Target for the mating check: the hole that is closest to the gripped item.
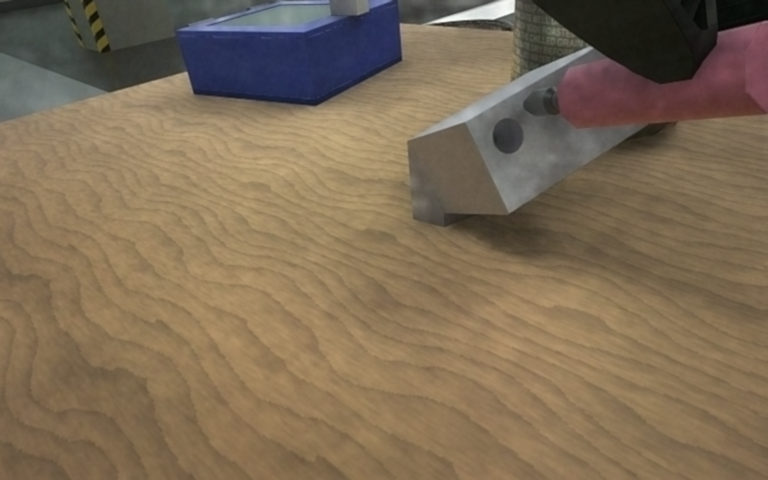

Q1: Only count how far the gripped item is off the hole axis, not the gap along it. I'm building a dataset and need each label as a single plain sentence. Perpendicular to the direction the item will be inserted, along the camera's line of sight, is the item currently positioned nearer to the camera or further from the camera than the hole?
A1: It is positioned further from the camera.

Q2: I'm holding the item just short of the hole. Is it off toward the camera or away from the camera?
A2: It's off away from the camera.

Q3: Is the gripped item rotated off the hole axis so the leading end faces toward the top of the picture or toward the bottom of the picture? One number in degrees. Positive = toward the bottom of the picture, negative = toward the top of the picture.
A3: -5

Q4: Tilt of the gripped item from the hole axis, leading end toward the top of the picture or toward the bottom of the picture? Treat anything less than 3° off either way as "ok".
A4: up

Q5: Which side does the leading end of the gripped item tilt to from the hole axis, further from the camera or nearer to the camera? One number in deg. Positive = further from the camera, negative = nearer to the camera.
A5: -1
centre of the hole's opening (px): (508, 136)
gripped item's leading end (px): (528, 104)
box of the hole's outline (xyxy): [492, 118, 523, 153]
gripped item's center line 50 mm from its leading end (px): (735, 72)
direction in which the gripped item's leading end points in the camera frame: [-0.35, -0.14, 0.93]
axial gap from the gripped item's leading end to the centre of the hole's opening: 1.1 mm
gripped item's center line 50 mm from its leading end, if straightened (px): (728, 41)
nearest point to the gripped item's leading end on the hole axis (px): (510, 135)
